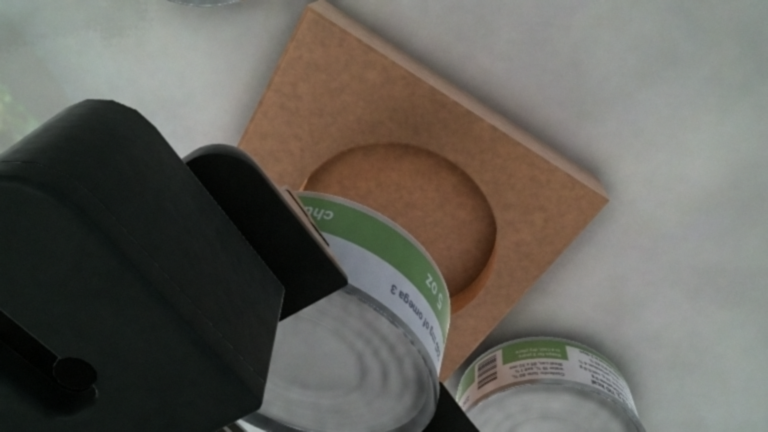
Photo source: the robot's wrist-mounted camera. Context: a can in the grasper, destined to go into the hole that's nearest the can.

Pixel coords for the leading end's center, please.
[329, 284]
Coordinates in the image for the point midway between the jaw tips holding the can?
[360, 299]
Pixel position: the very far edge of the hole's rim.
[361, 320]
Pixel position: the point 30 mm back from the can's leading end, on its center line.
[298, 356]
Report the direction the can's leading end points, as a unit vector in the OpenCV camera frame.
[0.24, -0.62, 0.74]
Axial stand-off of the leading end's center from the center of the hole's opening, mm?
43.9 mm
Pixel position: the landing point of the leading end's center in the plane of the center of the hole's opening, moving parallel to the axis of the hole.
[355, 226]
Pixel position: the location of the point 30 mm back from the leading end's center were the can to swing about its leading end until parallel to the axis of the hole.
[305, 340]
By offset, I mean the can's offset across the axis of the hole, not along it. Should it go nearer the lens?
No
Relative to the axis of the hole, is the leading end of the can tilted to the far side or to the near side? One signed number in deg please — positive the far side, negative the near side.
-15
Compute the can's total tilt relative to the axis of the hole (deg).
15°
